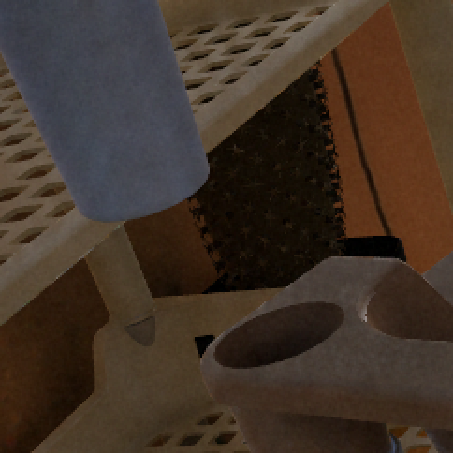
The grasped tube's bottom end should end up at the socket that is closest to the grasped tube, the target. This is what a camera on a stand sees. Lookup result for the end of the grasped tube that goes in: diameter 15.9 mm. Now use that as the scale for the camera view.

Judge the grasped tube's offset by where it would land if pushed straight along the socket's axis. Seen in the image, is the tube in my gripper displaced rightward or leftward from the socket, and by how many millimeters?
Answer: Leftward, 8.3 mm
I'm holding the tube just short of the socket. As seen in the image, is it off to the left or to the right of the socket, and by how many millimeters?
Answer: To the left, 8.3 mm
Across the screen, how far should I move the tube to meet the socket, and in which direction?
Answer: 8.3 mm to the right
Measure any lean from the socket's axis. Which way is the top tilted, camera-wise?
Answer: Toward the camera.
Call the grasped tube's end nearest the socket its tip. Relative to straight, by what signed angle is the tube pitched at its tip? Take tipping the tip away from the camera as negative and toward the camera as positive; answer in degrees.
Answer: -5°
